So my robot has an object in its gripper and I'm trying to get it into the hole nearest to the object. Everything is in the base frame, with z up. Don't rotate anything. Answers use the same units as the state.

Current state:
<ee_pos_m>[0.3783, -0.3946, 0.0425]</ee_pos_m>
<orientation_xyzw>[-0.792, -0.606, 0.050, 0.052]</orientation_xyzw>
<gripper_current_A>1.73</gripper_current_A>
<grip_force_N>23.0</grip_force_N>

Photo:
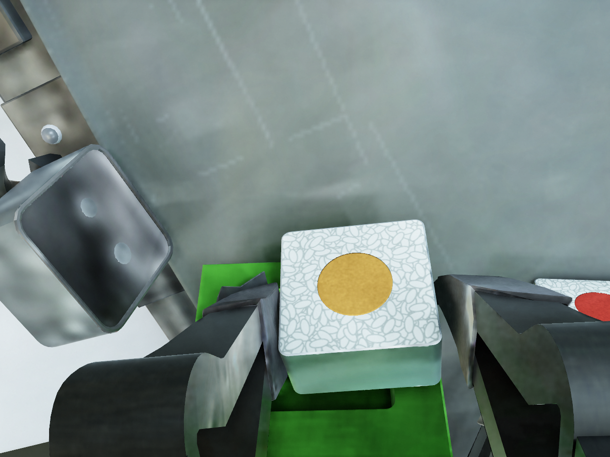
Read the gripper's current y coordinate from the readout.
-0.3946 m

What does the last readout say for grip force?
23.0 N
